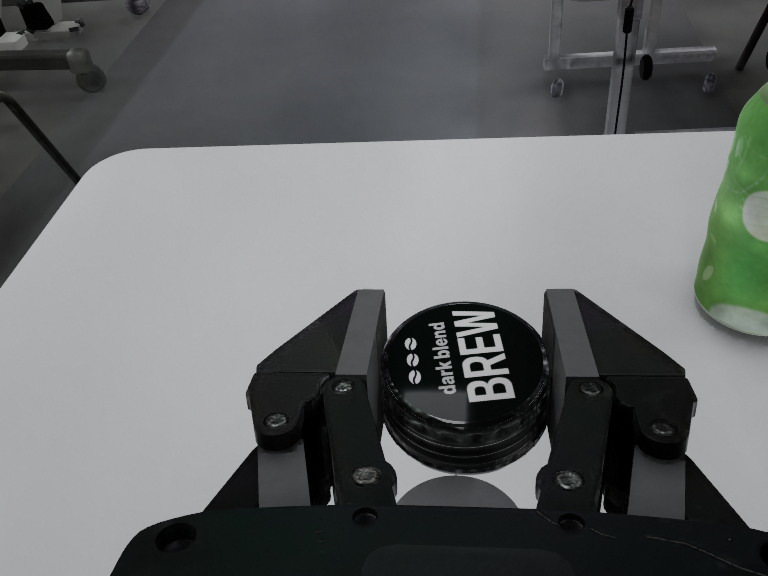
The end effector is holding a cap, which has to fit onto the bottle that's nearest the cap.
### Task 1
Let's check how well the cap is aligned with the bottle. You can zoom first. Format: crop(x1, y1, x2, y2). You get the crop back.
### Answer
crop(330, 236, 670, 576)
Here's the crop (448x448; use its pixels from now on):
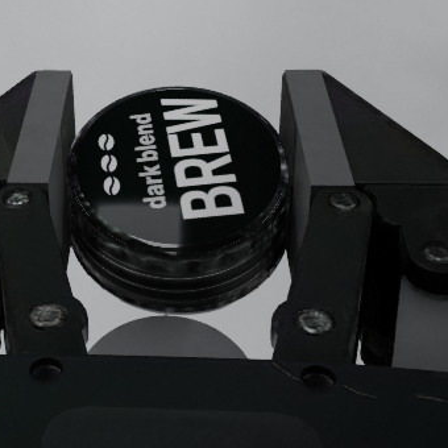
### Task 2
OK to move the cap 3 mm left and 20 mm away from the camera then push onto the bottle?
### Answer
No. That move goes the wrong way. Tilt the cap's top 2.9° away from the camera, pivoting on its bottom. Shift the cap 3 mm left and 20 mm toward the camera. Then push it straight on.
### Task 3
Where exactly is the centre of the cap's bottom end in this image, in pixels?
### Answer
x=177, y=226
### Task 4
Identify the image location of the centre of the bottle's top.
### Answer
x=165, y=395
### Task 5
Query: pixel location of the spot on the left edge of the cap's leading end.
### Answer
x=70, y=228
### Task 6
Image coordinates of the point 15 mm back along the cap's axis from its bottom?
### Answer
x=176, y=171
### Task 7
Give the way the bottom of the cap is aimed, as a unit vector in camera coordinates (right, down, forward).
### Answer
[0.08, 0.72, 0.69]
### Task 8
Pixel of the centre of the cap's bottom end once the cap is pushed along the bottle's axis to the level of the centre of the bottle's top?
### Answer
x=179, y=303
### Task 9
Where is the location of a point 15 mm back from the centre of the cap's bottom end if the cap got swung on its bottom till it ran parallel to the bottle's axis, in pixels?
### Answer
x=175, y=168
